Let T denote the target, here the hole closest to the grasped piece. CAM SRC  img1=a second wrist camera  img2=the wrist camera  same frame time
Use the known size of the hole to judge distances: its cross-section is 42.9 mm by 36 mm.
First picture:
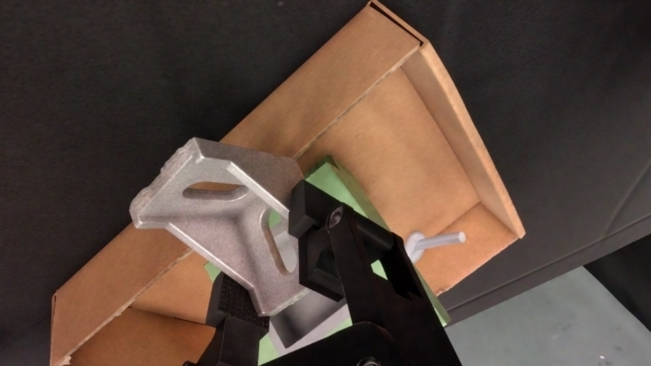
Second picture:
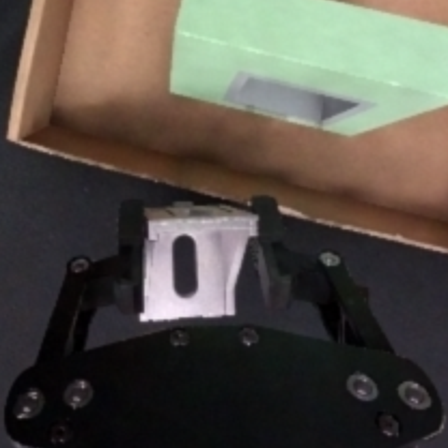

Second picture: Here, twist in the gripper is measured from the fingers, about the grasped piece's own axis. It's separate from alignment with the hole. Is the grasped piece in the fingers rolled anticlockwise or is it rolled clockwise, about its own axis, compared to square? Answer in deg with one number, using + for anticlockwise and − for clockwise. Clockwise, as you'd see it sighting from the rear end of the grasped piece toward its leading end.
-8.6
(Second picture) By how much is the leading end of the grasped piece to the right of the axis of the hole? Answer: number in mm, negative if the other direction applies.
-25.3
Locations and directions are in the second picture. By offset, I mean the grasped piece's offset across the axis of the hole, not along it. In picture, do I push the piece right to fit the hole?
Yes
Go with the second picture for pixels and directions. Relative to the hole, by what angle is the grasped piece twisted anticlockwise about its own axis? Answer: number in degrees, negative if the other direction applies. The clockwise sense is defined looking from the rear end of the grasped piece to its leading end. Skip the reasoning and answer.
-8.5
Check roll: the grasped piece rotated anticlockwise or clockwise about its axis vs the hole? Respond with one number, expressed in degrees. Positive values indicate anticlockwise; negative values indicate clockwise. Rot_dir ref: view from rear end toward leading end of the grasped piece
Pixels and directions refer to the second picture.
-8.5
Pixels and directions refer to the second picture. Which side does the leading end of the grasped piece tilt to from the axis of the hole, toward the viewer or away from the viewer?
Toward
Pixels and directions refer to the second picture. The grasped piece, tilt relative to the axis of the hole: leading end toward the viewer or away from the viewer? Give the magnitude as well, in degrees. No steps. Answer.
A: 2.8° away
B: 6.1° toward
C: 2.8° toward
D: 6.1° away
B
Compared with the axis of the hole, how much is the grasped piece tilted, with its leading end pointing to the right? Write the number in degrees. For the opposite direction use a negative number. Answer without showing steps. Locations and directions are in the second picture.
-15.0
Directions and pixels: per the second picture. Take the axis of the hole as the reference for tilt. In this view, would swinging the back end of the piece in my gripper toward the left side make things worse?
No
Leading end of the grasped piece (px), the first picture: (287, 233)
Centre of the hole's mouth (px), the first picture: (292, 281)
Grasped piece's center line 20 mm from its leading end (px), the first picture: (241, 234)
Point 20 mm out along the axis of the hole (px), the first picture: (269, 282)
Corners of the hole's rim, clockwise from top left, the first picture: (239, 265), (297, 217), (351, 300), (286, 350)
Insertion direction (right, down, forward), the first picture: [0.38, 0.21, 0.90]
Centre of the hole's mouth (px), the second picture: (288, 102)
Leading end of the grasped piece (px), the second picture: (190, 205)
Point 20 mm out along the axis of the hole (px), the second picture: (277, 157)
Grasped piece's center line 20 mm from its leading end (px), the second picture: (193, 264)
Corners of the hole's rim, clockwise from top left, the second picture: (249, 77), (361, 103), (320, 122), (231, 101)
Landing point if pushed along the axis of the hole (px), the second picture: (218, 86)
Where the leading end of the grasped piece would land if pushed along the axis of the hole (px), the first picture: (334, 243)
